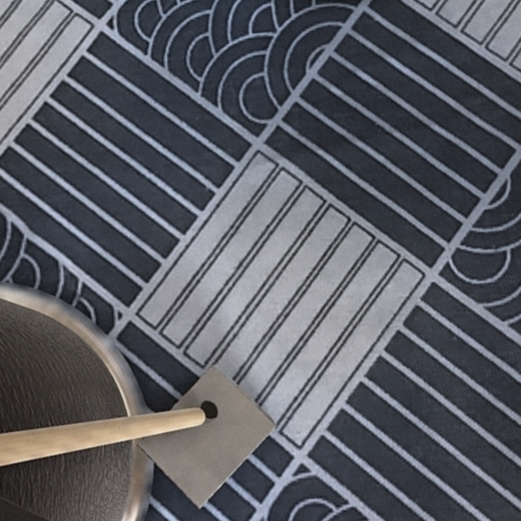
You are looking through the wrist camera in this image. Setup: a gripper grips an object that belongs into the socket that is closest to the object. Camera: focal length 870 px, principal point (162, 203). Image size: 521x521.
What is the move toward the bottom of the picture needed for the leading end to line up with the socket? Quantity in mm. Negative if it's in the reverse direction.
-1.2
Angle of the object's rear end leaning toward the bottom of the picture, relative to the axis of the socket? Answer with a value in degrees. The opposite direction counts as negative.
0
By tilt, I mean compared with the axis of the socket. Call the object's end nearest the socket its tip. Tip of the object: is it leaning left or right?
Right.
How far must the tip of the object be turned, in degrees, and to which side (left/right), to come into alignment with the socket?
12 degrees, left
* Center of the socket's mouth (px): (206, 411)
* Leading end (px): (197, 416)
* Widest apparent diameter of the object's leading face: 18 px
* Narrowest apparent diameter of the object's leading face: 16 px
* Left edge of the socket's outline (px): (195, 411)
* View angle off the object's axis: 15°
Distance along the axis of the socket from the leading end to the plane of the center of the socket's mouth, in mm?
Hard to tell when looking along the axis: about 0 to 9 mm. A look from the side would help.
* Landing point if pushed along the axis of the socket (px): (198, 416)
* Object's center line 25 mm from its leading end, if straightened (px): (192, 420)
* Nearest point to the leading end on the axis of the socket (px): (206, 412)
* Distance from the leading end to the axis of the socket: 2.8 mm
